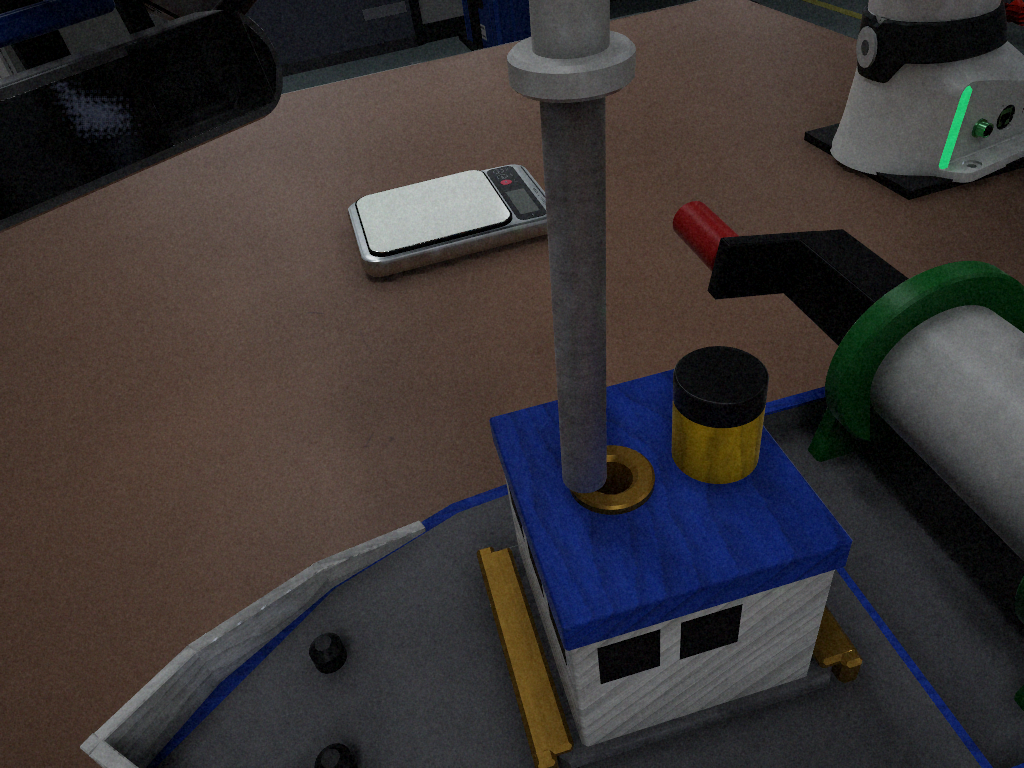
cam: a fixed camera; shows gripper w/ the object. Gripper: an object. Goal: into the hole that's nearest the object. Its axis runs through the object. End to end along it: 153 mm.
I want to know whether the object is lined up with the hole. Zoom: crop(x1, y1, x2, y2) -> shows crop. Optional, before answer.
crop(480, 380, 750, 650)
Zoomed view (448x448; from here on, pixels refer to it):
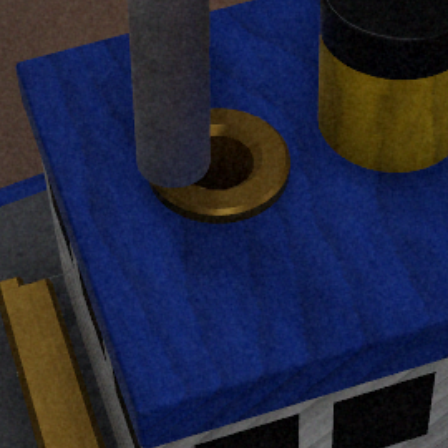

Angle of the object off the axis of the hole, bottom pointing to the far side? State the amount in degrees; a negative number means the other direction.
0

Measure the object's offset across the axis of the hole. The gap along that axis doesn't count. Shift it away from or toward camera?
Away

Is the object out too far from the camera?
No

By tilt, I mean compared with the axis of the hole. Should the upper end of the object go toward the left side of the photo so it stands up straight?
Yes

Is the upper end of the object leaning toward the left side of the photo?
No

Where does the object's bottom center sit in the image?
[173, 170]

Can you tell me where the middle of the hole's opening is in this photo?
[217, 156]

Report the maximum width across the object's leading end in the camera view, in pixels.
67

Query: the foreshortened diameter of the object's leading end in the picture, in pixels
50

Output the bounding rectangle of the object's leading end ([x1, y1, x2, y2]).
[140, 146, 207, 196]

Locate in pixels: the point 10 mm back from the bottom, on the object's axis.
[171, 107]

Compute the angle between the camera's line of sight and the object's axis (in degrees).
41

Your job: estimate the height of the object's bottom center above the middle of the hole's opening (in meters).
0.0070

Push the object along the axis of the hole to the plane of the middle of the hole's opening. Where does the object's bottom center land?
[177, 212]
